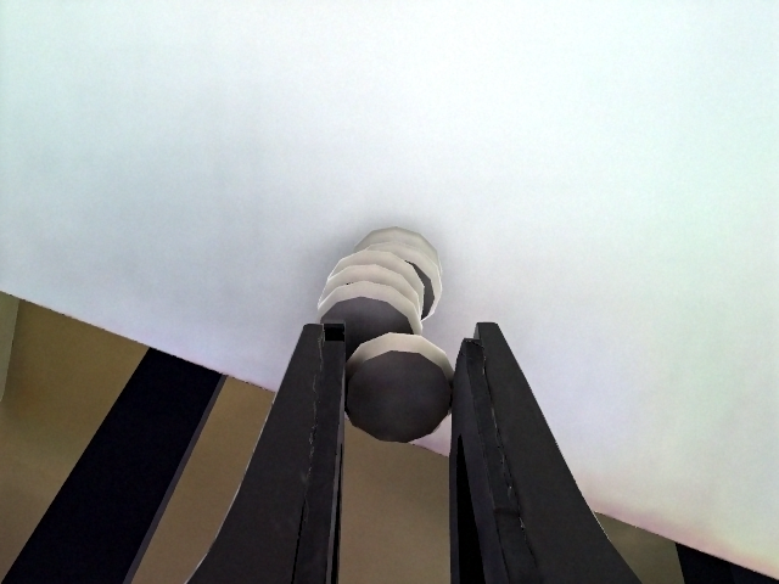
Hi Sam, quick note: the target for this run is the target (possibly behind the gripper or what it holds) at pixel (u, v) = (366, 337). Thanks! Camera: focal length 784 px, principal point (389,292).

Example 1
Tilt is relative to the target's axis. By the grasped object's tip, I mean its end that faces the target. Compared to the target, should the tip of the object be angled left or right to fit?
Right.

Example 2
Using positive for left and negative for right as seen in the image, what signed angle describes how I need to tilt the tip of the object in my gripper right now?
-5.6°

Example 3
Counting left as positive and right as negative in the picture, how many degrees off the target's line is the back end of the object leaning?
-5.6°

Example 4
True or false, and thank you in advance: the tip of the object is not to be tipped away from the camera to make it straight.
True

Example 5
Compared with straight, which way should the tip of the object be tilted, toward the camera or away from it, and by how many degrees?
Toward the camera, 12.4°

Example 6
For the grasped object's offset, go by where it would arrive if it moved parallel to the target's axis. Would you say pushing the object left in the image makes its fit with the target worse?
No

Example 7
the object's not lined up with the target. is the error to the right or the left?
to the right
